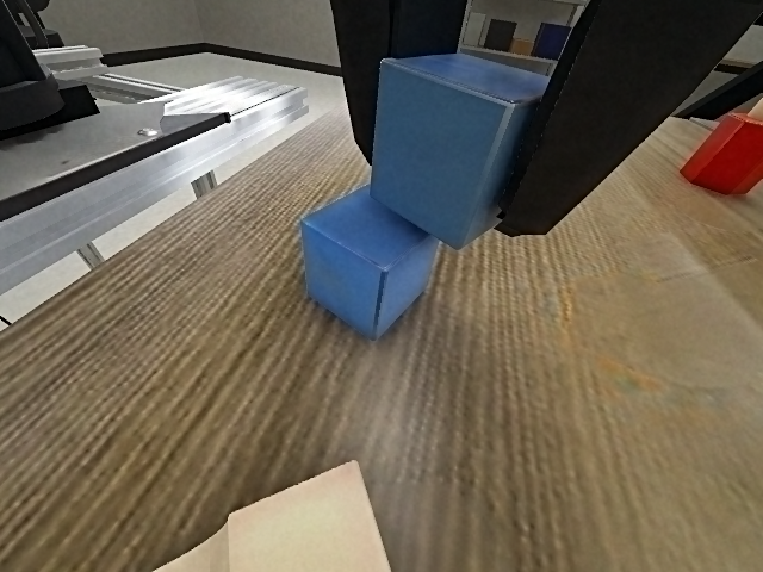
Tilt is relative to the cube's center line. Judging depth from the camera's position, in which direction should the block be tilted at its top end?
Away from the camera's position
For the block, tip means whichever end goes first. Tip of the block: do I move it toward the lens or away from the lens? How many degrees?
Toward the lens, 2°
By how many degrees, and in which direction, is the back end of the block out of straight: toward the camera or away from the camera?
2°, toward the camera
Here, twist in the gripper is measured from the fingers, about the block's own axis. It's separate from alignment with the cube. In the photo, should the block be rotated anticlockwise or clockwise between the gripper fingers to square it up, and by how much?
It should be rotated 5° anticlockwise between the fingers.
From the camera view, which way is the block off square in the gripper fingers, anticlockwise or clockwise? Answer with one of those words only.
clockwise
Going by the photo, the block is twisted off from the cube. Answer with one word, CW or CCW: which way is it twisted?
CW
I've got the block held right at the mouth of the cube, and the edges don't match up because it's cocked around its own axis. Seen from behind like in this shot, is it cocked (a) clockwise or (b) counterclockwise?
a
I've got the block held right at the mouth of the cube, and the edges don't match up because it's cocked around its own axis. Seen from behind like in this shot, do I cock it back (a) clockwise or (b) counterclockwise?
b
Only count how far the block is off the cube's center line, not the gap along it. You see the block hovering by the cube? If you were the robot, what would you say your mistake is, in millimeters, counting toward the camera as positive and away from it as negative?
-5.5 mm
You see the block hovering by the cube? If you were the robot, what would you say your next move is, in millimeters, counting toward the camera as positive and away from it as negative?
+5.5 mm
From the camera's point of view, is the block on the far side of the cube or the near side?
The far side
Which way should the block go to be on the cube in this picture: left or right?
left
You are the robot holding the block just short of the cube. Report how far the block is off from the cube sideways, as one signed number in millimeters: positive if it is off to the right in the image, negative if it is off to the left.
+17.6 mm
